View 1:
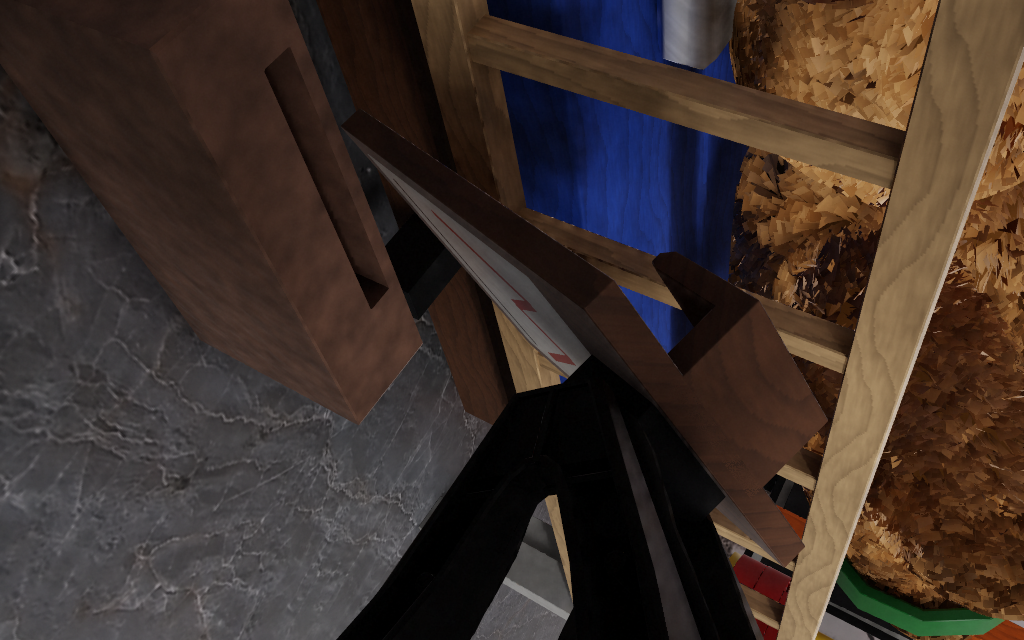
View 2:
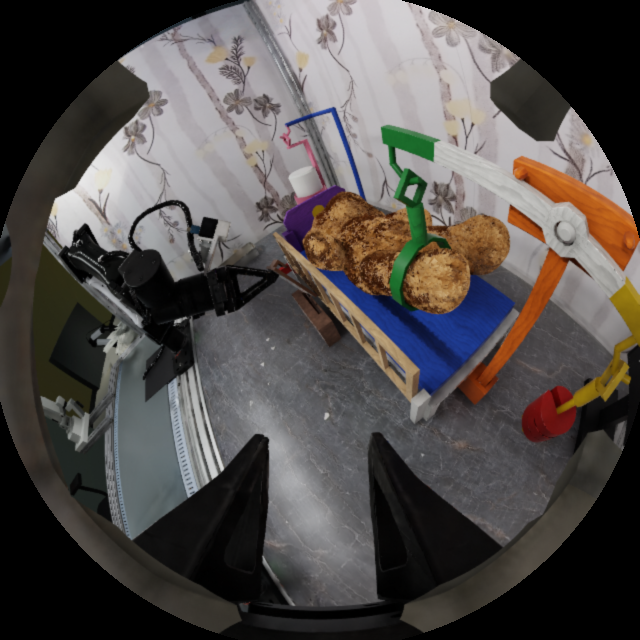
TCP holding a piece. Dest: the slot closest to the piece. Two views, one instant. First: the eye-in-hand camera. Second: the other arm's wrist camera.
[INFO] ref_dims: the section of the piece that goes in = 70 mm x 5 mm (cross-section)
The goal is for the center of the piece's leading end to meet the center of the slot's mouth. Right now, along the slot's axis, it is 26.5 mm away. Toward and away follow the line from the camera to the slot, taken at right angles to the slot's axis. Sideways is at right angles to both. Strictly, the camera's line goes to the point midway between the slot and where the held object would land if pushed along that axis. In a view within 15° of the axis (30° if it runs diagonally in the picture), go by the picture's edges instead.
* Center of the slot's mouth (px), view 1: (336, 196)
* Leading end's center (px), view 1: (454, 239)
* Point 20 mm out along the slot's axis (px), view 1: (410, 226)
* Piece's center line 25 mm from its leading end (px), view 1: (512, 286)
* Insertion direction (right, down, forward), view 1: [-0.83, -0.36, 0.42]
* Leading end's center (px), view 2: (309, 293)
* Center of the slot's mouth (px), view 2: (311, 302)
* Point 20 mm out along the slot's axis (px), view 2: (307, 295)
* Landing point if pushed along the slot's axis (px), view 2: (314, 302)
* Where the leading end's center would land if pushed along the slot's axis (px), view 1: (356, 199)
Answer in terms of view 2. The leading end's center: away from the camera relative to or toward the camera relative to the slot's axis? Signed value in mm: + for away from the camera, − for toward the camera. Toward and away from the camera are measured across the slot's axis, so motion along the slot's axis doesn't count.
-5.0
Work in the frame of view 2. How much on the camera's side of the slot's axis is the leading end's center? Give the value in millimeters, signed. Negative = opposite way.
5.0
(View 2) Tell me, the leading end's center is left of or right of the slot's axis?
Right
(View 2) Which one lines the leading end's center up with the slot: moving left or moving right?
Left
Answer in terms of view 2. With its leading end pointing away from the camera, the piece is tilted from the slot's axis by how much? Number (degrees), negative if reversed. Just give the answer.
-17
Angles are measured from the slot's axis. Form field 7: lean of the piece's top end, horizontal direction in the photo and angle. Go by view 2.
Left, 24°
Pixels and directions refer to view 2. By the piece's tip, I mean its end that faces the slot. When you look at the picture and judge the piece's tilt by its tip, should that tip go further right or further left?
The tip should go further left.
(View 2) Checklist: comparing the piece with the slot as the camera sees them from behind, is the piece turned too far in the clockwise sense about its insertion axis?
No
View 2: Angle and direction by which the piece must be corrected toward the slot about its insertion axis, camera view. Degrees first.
11° clockwise
